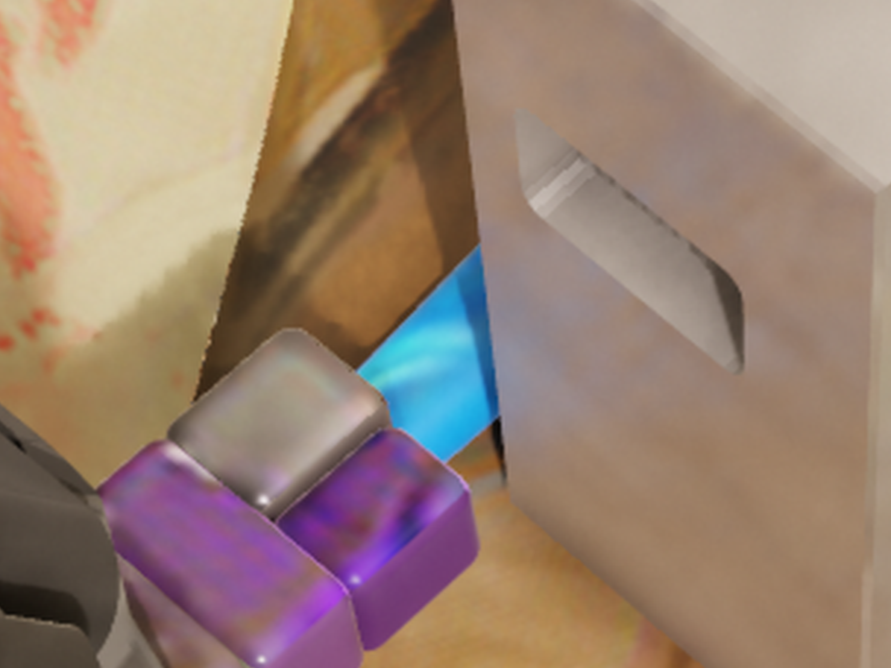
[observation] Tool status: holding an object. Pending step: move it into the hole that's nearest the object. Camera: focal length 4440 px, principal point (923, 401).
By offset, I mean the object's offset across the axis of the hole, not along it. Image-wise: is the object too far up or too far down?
Too far up
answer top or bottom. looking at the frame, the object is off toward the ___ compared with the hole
top
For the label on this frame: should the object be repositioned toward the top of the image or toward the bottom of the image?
Bottom
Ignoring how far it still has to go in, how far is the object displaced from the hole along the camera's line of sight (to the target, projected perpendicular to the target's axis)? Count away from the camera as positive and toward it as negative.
-3 mm
